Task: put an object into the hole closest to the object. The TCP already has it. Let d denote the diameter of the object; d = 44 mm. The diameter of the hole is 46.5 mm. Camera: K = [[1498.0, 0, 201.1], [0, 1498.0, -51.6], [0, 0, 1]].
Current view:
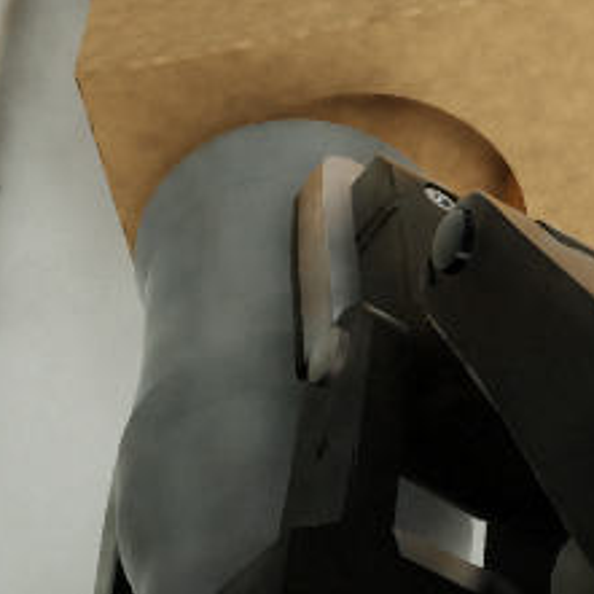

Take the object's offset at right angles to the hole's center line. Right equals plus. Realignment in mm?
9 mm

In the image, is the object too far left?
Yes

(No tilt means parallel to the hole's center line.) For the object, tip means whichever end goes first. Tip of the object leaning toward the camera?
No

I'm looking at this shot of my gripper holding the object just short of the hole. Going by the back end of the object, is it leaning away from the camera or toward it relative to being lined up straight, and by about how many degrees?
Toward the camera, 3.7°

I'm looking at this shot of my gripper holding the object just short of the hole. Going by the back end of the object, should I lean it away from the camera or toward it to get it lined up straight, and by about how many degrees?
Away from the camera, 3.7°

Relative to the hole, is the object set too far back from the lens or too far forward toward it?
Too far forward toward the lens, 2 mm.

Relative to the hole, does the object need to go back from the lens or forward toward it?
Back from the lens, 2 mm.

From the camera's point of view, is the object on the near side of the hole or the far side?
The near side.
